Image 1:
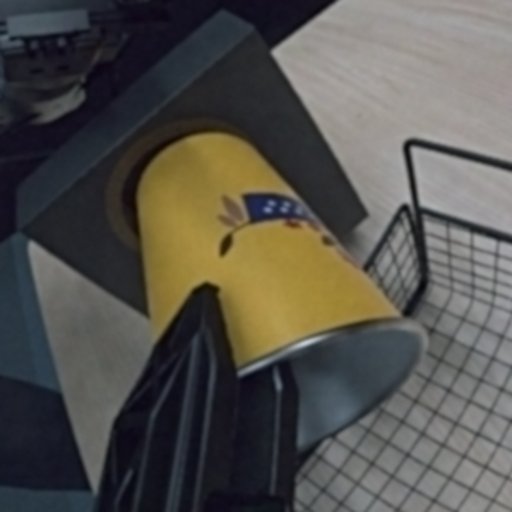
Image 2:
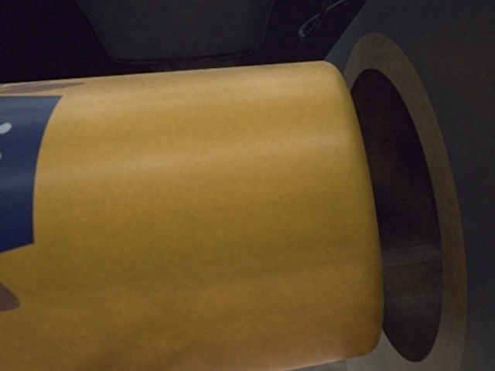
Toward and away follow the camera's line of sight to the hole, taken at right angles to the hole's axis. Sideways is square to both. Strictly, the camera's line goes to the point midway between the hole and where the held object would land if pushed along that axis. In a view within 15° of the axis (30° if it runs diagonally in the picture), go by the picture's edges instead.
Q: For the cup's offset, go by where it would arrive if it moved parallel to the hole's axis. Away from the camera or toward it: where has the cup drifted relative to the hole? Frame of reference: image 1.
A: Toward it

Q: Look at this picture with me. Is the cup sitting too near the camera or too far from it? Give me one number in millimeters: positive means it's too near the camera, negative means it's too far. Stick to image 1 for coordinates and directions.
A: +5.5 mm

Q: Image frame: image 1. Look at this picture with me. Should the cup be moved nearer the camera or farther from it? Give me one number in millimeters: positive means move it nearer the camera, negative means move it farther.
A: -5.5 mm

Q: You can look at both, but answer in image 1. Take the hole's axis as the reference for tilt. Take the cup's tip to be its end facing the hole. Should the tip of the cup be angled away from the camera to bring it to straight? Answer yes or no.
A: yes

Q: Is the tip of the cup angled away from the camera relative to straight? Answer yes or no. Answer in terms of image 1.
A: no

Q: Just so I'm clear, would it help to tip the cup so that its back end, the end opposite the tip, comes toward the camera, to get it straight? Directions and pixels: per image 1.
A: Yes

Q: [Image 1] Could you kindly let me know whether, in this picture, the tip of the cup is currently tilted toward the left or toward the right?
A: The tip is tilted toward the right.

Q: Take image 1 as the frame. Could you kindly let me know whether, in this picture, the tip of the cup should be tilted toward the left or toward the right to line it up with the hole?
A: The tip should be tilted toward the left.

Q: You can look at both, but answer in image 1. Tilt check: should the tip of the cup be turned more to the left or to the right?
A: left

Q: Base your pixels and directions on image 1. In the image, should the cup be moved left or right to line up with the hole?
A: Left
